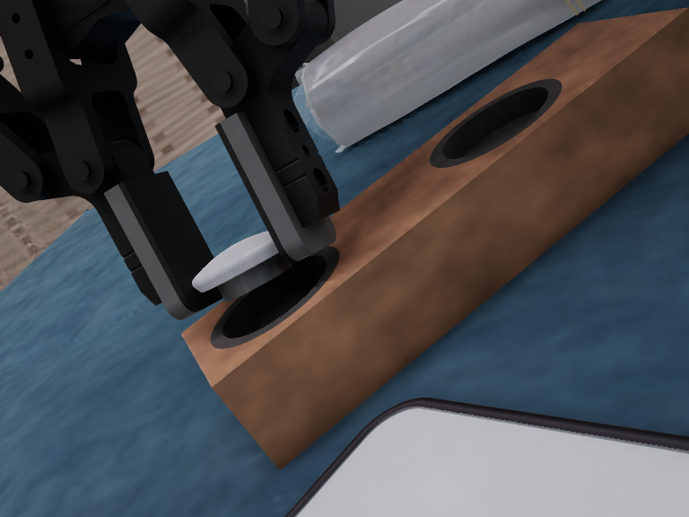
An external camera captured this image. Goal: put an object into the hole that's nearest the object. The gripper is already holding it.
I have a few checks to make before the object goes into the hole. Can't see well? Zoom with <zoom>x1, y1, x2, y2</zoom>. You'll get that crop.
<zoom>210, 220, 400, 410</zoom>
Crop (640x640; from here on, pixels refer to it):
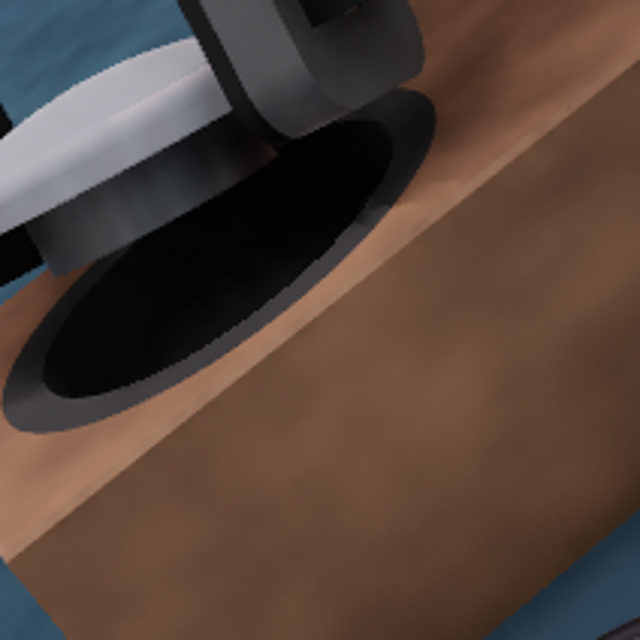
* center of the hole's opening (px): [216, 254]
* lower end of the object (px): [165, 215]
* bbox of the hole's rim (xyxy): [43, 119, 393, 397]
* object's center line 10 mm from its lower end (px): [101, 99]
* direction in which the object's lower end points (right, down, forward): [0.47, 0.88, 0.08]
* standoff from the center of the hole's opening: 5.3 mm
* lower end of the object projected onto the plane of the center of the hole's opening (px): [205, 268]
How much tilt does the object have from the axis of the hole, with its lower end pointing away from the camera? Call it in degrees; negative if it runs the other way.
-13
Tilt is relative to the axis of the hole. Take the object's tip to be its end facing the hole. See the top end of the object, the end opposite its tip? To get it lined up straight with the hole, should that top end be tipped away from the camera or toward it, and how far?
Toward the camera, 13 degrees.
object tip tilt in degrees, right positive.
-8
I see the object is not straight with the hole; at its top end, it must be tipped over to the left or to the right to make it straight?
It must be tipped to the left.
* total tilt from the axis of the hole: 16°
